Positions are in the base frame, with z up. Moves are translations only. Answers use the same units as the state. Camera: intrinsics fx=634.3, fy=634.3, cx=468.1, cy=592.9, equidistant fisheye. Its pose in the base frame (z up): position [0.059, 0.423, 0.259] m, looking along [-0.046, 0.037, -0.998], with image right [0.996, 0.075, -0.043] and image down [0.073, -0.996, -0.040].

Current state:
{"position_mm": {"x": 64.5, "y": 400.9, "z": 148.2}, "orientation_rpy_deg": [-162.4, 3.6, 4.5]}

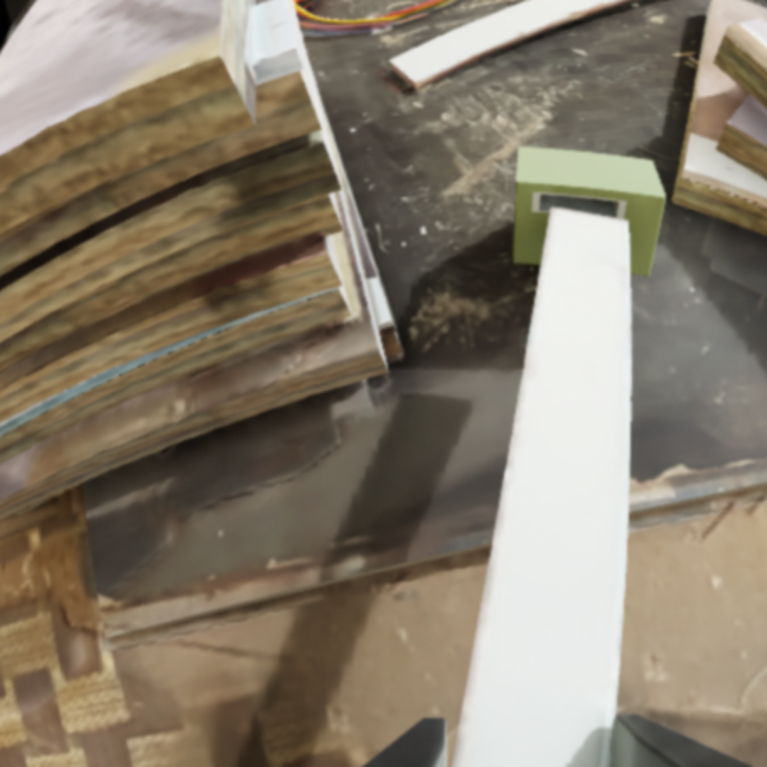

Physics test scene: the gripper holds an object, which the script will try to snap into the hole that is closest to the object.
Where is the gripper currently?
{"x": 64.5, "y": 400.9, "z": 148.2}

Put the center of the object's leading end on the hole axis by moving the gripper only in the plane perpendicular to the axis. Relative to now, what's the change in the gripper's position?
{"x": -2.8, "y": -0.1, "z": -0.1}

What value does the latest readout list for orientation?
[-162.4, 3.6, 4.5]
